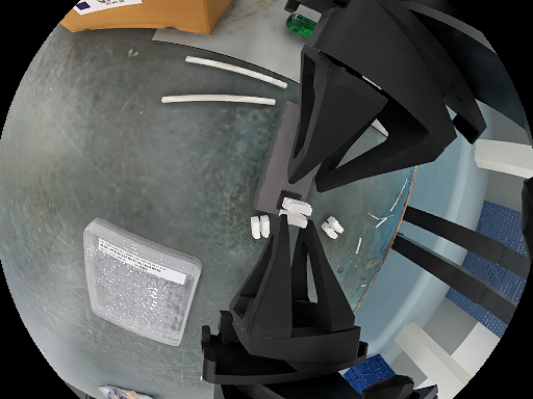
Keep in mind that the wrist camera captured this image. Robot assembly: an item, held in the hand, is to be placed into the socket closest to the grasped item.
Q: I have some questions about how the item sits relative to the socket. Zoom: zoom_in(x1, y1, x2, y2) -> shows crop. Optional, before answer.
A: zoom_in(230, 150, 340, 260)
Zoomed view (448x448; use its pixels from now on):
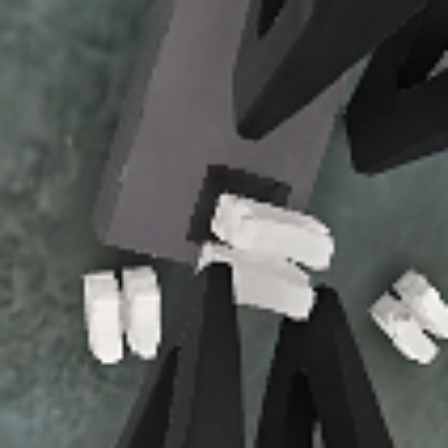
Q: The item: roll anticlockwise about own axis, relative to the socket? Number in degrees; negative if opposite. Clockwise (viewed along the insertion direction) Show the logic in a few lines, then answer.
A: Across its leading end, its midline runs from (238, 287) to (268, 204)
Matched to the socket, that would run from (239, 287) to (267, 204)
So it's rolled about 0°
Answer: 0
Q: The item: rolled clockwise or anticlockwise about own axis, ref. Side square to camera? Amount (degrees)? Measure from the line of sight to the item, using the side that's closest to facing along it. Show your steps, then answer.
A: Across its leading end, its midline runs from (238, 287) to (268, 204)
Square to the camera, that would run from (222, 279) to (284, 214)
So it's rolled about 27° anticlockwise
Answer: Anticlockwise, 27 degrees
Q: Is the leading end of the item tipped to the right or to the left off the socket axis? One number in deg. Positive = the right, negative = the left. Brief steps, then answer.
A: Leading end at (253, 246)
10 mm back along its center line: (271, 263)
If it were straight, that would be at (272, 262)
The difference has a component of 0.7 px to the left
At about 5.29 px/mm, that's 0.7 / 5.29 = 0.1 mm
Its rear end leans asin(0.1 / 10) = 1° that way, so its leading end points to the right
Answer: 1
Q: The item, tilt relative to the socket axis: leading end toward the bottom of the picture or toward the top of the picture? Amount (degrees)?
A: Up, 1 degree
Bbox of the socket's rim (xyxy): [184, 161, 292, 260]
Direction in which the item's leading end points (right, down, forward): [-0.19, -0.25, 0.95]
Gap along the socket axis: 28.8 mm
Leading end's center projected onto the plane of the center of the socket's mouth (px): (210, 210)
